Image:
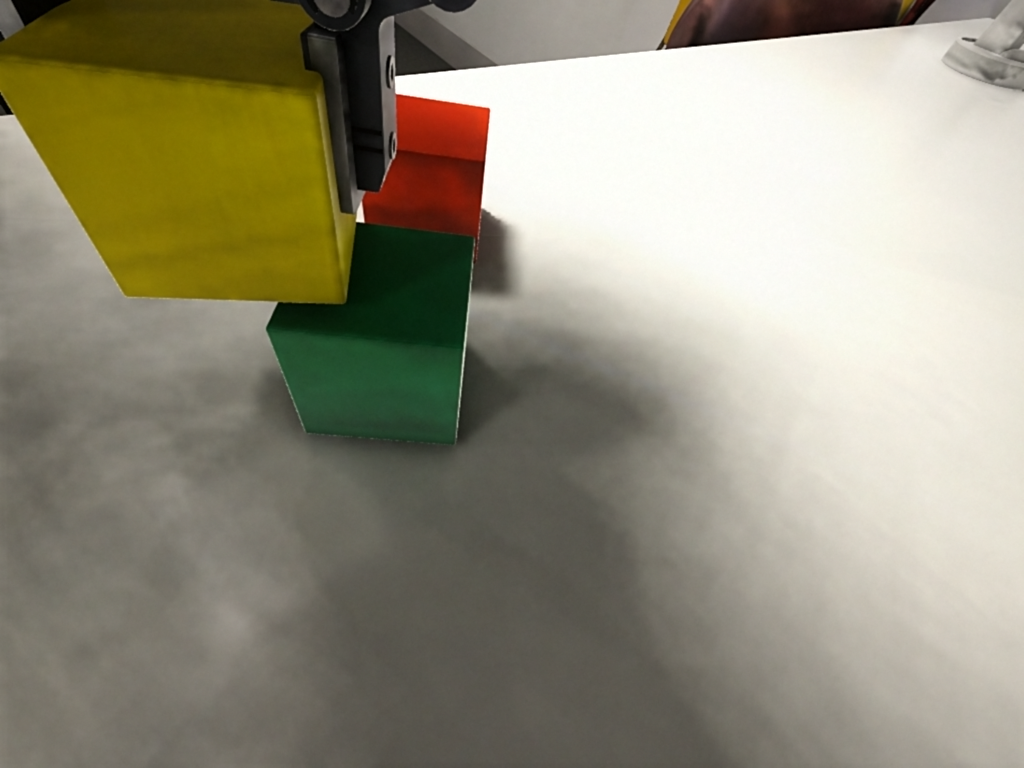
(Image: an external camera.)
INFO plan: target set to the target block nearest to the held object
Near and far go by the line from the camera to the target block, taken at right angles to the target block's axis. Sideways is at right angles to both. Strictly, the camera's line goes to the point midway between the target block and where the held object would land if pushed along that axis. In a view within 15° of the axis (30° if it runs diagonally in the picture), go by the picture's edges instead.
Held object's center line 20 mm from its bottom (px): (239, 171)
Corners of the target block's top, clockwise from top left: (316, 214), (476, 234), (464, 349), (262, 329)
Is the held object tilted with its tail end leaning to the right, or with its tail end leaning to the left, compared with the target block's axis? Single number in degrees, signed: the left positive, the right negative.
-2
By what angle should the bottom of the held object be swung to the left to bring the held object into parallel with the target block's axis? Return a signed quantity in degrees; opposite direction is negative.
-2
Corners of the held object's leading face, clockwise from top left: (185, 187), (359, 200), (346, 305), (123, 299)
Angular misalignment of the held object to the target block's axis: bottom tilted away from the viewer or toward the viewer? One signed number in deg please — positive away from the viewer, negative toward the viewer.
-1
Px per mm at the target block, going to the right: 3.6
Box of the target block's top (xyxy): [262, 214, 476, 349]
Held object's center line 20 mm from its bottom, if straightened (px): (236, 172)
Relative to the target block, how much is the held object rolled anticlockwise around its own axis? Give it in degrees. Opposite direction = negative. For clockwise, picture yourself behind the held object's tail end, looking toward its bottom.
+8
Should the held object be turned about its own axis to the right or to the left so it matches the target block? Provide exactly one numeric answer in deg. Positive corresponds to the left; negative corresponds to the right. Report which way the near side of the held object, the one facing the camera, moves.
+8
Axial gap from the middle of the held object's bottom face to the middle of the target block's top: 3.8 mm
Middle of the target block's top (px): (383, 275)
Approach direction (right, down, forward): [-0.14, 0.61, 0.78]
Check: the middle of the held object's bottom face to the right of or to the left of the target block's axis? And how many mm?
30.1 mm left
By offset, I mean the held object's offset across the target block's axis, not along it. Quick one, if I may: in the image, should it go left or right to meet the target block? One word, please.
right
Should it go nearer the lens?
Yes
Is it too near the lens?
No
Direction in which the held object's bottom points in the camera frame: [-0.16, 0.63, 0.76]
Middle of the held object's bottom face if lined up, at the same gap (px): (382, 264)
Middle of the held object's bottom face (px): (259, 242)
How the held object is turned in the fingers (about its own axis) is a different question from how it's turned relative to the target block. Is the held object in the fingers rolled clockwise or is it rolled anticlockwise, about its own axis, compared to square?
Anticlockwise
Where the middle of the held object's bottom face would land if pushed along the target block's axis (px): (263, 253)
